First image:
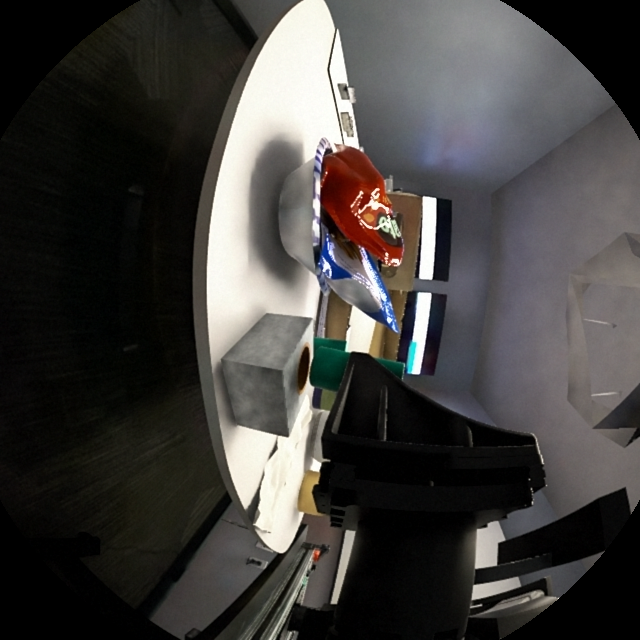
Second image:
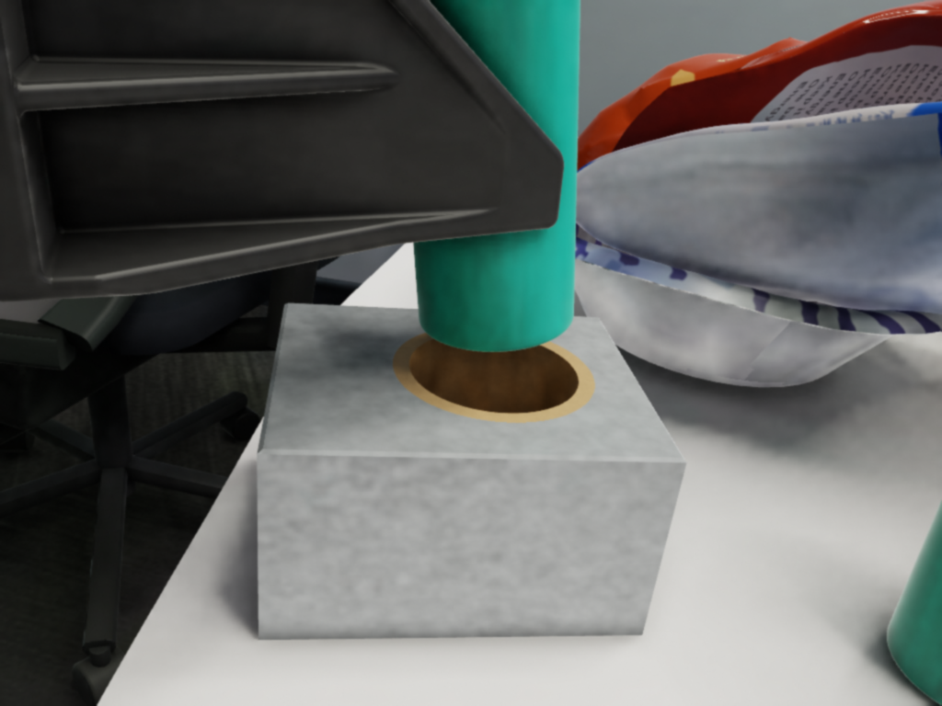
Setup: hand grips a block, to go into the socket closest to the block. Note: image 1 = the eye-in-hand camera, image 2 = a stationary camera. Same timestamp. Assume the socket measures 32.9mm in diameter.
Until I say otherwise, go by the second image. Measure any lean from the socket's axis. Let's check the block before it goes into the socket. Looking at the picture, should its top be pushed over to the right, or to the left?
Right
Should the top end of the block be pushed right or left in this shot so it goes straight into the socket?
Right.
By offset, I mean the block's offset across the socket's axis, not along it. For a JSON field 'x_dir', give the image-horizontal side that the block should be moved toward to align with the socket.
right
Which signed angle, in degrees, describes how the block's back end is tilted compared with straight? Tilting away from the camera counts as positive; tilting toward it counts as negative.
-2.2°
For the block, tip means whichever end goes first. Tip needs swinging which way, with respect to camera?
Toward the camera.
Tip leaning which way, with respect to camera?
Away from the camera.
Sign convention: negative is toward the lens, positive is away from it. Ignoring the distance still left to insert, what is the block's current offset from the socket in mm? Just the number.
4
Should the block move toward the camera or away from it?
toward
